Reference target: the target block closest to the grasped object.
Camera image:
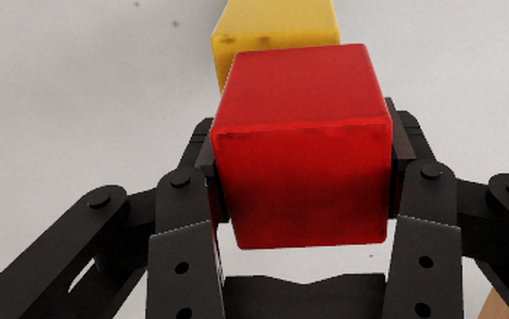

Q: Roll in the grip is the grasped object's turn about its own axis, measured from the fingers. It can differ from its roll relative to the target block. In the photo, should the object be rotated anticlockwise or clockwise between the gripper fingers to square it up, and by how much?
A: It should be rotated 2° clockwise between the fingers.

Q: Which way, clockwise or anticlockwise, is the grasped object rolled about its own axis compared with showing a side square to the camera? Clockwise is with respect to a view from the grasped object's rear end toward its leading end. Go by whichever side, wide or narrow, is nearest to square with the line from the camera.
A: Anticlockwise

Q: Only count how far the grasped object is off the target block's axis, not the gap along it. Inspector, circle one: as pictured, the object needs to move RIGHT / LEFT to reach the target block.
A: Left

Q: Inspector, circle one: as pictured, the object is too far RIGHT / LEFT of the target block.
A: Right

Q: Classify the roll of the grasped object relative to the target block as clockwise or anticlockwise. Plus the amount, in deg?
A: Anticlockwise, 2 degrees

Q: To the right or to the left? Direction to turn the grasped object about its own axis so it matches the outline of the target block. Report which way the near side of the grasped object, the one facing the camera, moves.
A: Right

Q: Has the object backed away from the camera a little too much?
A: Yes

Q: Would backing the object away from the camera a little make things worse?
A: Yes
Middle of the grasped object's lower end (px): [304, 100]
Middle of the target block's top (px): [279, 90]
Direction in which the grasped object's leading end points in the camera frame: [0.01, -0.50, 0.86]
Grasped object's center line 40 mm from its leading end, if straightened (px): [306, 177]
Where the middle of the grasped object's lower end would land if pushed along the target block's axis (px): [304, 97]
